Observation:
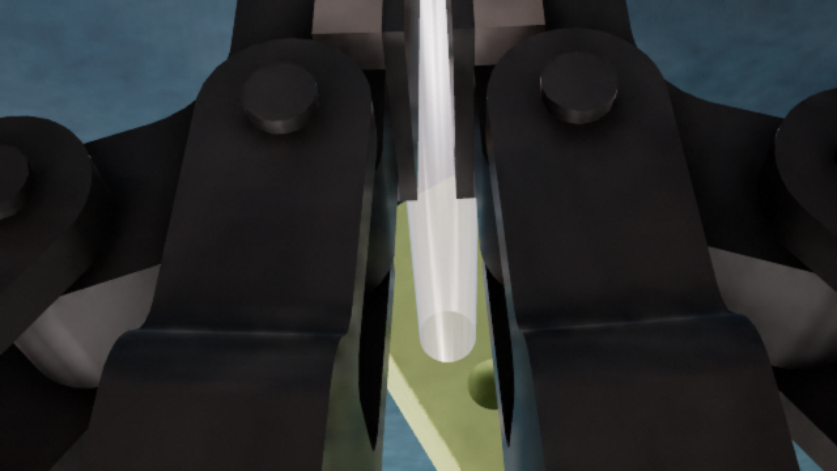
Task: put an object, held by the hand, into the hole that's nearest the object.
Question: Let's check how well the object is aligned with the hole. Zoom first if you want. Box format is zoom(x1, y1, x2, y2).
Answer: zoom(320, 191, 600, 471)
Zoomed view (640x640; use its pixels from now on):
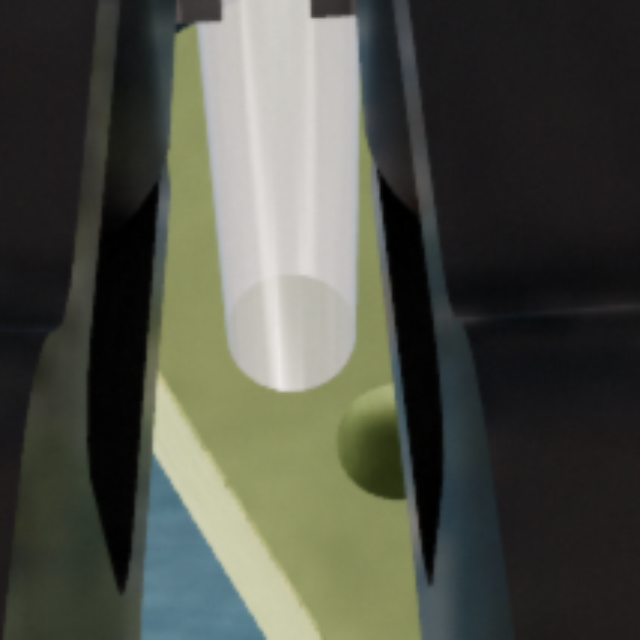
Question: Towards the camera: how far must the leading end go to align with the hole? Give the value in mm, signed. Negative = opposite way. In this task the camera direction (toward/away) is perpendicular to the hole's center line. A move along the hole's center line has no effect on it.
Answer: -0.2
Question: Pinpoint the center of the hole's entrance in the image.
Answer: [398, 441]
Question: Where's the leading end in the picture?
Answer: [291, 331]
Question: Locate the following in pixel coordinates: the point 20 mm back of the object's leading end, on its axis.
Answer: [286, 220]
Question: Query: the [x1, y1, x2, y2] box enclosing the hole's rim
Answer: [336, 384, 461, 499]
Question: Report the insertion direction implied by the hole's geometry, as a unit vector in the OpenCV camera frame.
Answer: [0.10, 0.52, 0.85]
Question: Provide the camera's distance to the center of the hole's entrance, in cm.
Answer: 21.9 cm
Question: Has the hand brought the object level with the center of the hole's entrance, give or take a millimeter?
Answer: no
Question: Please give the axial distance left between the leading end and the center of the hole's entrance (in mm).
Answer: 26.7
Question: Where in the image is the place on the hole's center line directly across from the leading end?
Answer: [388, 317]
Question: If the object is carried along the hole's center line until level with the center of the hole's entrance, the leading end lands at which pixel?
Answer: [311, 453]
